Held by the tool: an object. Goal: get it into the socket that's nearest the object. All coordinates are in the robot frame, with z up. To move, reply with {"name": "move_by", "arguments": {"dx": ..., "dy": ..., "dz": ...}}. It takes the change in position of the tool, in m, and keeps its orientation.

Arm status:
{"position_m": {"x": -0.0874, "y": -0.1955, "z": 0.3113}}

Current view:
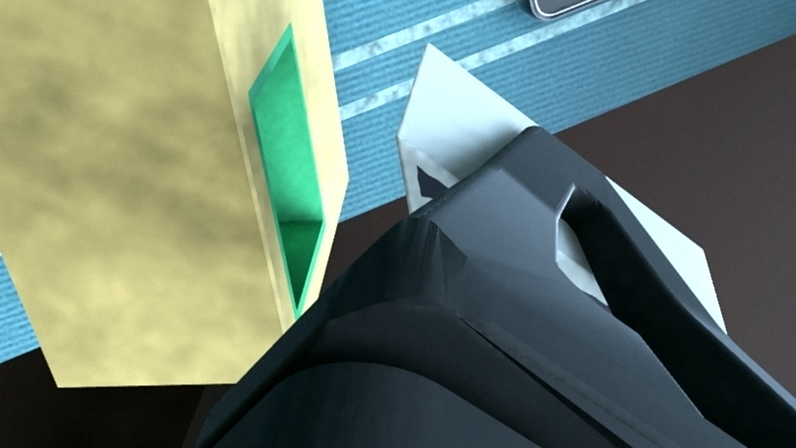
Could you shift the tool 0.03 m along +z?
{"name": "move_by", "arguments": {"dx": 0.0000, "dy": 0.0000, "dz": 0.0300}}
